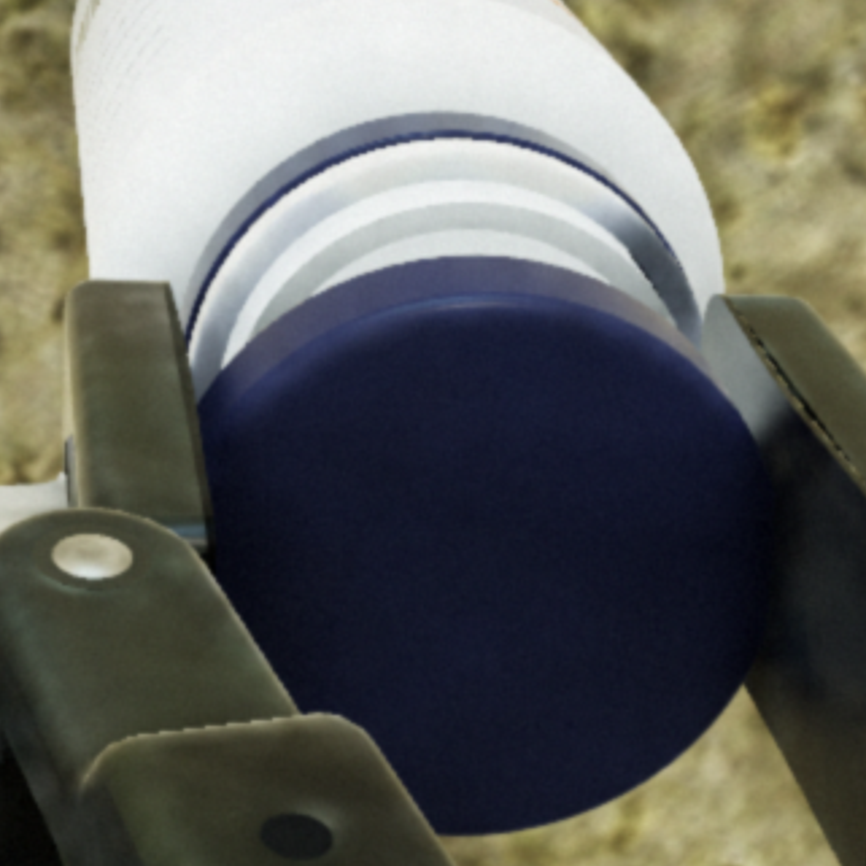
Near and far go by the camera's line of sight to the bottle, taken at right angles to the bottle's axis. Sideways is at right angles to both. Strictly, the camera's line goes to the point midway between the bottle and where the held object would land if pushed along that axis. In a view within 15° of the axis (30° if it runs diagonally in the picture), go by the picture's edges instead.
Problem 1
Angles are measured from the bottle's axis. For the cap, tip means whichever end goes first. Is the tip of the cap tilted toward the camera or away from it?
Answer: toward
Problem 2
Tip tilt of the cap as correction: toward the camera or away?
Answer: As correction, the tip should be tilted 4° away from the camera.
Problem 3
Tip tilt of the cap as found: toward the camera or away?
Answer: As found, the tip is tilted 4° toward the camera.
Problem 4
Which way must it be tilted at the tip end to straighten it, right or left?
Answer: left
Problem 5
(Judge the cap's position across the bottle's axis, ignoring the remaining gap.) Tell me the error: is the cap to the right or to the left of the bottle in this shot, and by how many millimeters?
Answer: To the left, 2.8 millimeters
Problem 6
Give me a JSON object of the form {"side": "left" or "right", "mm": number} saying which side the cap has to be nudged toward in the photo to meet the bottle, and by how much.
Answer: {"side": "right", "mm": 2.8}
